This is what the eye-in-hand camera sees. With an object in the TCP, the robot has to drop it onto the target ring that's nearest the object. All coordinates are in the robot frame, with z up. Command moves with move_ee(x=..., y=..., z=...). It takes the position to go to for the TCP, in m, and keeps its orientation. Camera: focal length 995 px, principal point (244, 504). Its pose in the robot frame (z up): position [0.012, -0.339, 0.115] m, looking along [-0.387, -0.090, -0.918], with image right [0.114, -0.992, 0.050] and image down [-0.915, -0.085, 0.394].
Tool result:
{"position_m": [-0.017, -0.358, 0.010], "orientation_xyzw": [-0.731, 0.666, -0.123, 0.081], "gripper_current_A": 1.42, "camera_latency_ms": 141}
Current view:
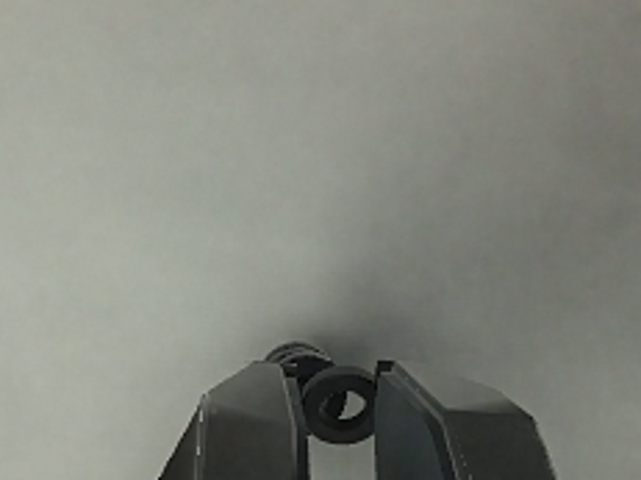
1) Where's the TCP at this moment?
[-0.017, -0.358, 0.010]
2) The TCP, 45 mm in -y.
move_ee(x=-0.017, y=-0.403, z=0.010)
